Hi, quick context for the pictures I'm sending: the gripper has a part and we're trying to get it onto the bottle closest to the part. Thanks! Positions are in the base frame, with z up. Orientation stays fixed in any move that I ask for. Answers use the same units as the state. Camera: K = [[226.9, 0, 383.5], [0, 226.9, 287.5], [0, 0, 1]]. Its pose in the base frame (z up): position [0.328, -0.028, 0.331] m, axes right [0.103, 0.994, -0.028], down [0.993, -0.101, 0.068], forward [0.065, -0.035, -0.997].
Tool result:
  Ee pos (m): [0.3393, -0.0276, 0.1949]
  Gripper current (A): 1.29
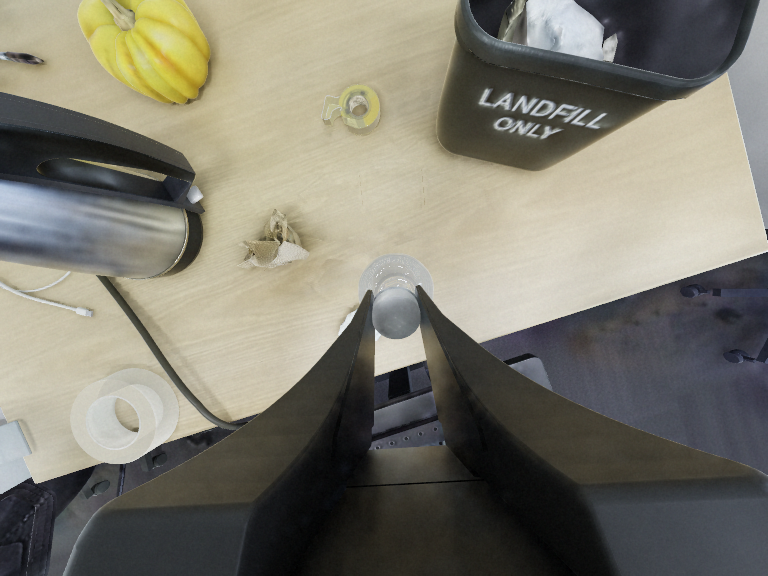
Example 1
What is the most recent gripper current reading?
1.29 A
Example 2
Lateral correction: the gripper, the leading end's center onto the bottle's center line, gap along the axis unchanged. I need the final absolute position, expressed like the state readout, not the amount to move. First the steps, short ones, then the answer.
Now at [0.3393, -0.0276, 0.1949]
Move by [-0.0058, 0.0019, 0.0000]
x: 0.3393 - 0.0058 = 0.3335
y: -0.0276 + 0.0019 = -0.0257
z: 0.1949 + 0.0000 = 0.1949
=> [0.3335, -0.0257, 0.1949]
